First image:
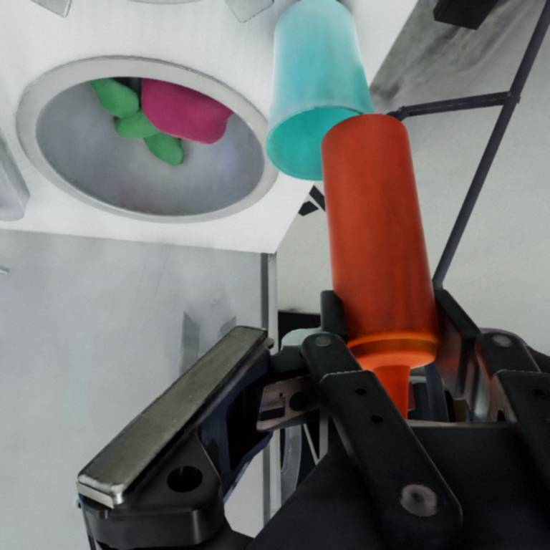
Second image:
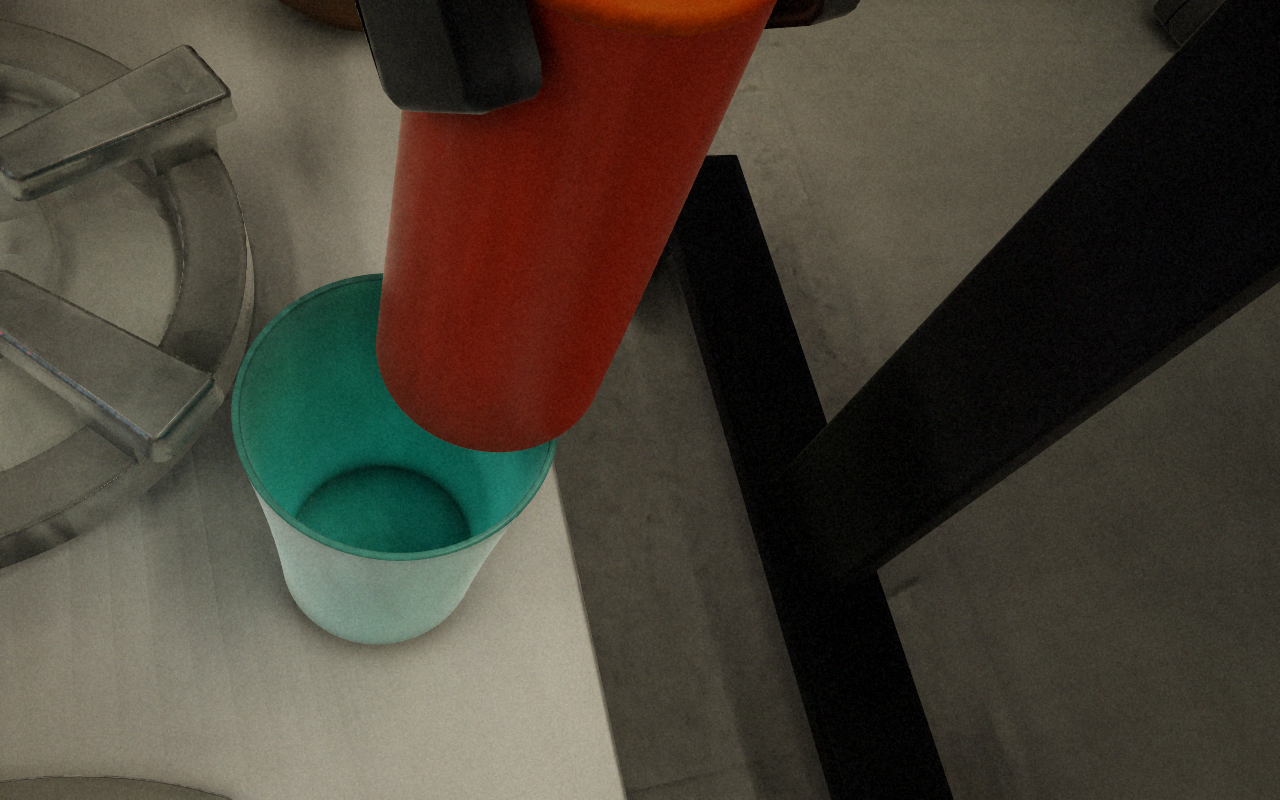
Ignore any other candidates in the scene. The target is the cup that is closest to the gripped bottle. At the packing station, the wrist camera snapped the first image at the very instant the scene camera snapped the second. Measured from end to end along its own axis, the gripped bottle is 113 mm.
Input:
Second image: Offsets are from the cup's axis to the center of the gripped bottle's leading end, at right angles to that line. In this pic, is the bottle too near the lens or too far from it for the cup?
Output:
Too far
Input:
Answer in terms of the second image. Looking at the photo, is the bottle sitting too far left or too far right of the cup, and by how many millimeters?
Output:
Too far right, 12 mm
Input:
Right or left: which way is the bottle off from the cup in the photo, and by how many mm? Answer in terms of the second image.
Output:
Right, 12 mm
